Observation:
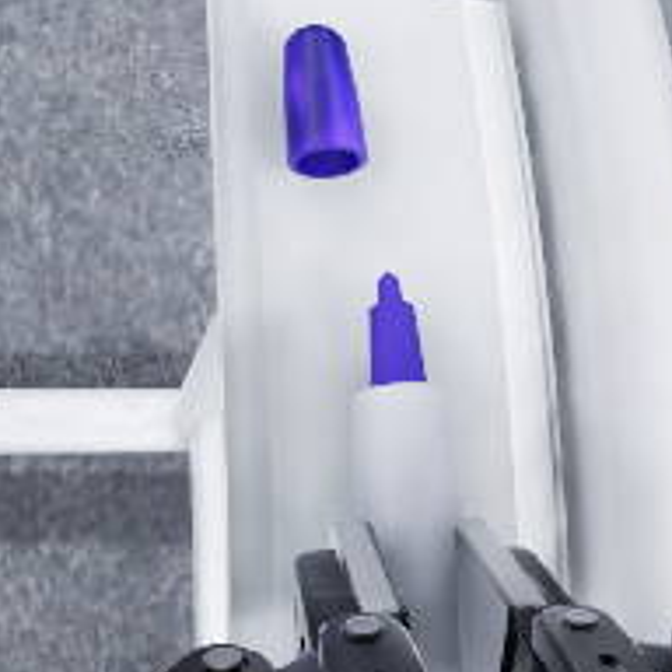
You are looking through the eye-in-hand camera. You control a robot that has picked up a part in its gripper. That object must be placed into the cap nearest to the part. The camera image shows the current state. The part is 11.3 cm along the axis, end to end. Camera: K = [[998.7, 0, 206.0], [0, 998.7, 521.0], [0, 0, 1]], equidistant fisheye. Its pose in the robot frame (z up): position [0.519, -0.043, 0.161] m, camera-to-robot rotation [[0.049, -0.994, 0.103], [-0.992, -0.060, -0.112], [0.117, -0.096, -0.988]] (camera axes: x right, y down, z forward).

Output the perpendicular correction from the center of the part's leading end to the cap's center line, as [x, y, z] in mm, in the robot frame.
[-0.8, 7.2, -5.5]

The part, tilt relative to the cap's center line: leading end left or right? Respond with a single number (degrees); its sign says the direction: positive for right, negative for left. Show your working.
Leading end at [387, 269]
50 mm back along its center line: [413, 555]
If it were straight, that would be at [412, 555]
The difference has a component of 1.0 px right
At about 5.93 px/mm, that's 1.0 / 5.93 = 0.2 mm
Its rear end leans asin(0.2 / 50) = 0° that way
Answer: 0

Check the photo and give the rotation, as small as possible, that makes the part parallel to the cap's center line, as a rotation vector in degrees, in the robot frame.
[0, 1, 0]

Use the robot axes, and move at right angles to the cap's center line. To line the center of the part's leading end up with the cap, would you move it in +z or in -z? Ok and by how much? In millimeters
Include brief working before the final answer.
Move right ≈ -8.6 mm, along [0.10, -0.95, 0.30]
Move away from the camera ≈ 3.1 mm, along [0.03, -0.30, -0.95]
z: -8.6 × 0.3 + 3.1 × -0.95 = -5.5 mm
Answer: -z, 5.5 mm

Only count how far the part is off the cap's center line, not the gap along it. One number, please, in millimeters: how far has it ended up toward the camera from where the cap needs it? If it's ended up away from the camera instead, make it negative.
+3.1 mm

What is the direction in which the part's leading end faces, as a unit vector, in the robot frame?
[0.99, 0.11, 0.01]

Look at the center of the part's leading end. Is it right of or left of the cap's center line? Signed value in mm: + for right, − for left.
8.6

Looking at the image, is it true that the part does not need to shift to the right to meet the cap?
Yes

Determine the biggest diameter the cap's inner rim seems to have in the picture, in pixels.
63 px

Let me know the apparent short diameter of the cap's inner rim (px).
27 px

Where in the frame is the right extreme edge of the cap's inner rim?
[359, 159]

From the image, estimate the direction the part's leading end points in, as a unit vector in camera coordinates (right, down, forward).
[-0.06, -0.99, 0.08]

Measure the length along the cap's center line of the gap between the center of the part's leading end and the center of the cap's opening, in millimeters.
23.3 mm

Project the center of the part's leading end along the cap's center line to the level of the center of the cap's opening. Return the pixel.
[373, 151]
